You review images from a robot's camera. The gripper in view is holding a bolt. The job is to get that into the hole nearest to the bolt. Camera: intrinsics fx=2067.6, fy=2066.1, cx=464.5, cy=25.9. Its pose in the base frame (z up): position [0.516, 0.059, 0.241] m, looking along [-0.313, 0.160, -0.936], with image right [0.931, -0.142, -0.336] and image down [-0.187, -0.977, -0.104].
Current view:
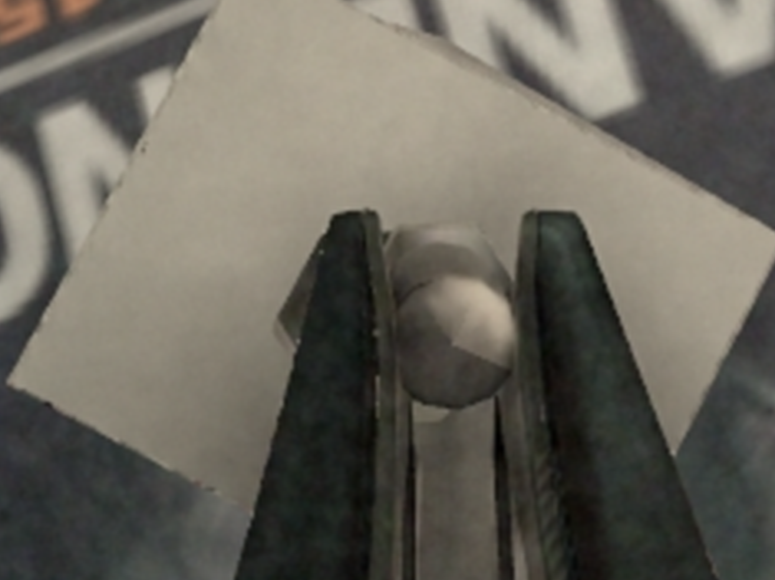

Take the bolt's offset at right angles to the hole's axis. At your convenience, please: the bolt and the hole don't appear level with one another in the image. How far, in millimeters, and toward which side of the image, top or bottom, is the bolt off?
Toward the top, 3.5 mm
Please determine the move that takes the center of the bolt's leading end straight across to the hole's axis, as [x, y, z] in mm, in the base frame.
[-4.2, -2.9, 1.4]
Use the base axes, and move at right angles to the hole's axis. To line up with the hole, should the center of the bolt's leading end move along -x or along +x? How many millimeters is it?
-x, 4.2 mm
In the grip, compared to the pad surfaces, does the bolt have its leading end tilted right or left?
Left
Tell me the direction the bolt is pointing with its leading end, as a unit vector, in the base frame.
[-0.37, 0.20, -0.91]
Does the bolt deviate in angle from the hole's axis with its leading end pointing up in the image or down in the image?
Up
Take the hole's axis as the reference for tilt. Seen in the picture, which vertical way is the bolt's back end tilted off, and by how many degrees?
Down, 5°
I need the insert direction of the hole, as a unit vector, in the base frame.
[-0.38, 0.11, -0.92]
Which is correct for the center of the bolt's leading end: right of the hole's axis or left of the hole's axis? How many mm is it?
Right, 4.0 mm
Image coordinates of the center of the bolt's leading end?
(437, 287)
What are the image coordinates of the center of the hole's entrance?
(382, 327)
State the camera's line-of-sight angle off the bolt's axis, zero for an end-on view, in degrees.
10°
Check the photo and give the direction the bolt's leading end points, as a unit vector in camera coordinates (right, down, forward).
[-0.07, -0.03, 1.00]
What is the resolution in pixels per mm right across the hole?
12.6
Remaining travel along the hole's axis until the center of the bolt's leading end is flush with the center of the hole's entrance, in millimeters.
Hard to tell when looking along the axis: roughly 0 to 14 mm. A look from the side would settle it.
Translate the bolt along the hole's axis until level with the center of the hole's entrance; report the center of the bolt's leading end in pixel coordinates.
(432, 282)
